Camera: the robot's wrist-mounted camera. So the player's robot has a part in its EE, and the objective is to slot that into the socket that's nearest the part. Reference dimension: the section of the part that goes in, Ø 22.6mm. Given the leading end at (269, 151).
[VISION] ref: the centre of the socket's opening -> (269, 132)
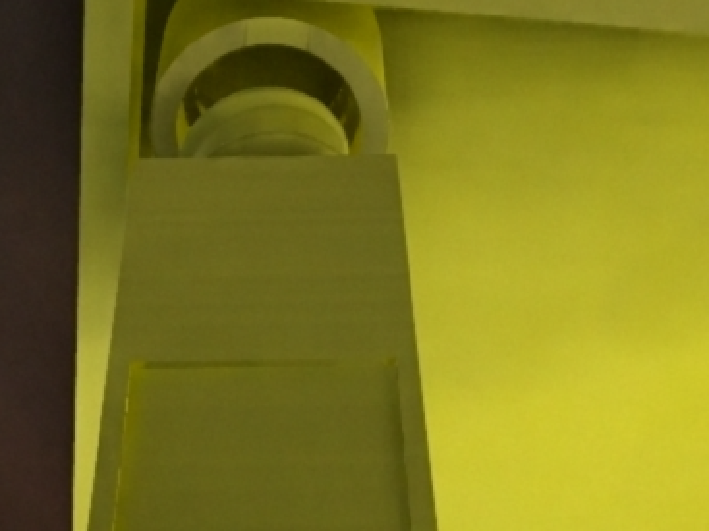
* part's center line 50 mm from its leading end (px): (268, 396)
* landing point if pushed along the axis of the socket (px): (269, 135)
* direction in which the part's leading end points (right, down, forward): [0.01, -0.65, 0.76]
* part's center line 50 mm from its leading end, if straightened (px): (262, 364)
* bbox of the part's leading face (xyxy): [190, 82, 347, 216]
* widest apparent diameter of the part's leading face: 157 px
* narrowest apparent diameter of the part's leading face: 135 px
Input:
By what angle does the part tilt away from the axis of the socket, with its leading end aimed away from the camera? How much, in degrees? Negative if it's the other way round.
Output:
-5
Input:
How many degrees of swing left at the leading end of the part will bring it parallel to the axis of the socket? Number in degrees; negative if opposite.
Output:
-1
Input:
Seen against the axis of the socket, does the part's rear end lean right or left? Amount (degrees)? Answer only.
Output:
right, 1°
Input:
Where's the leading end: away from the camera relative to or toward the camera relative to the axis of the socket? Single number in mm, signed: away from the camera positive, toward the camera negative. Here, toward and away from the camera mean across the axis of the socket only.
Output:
0
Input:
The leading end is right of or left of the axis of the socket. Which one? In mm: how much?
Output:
0 mm
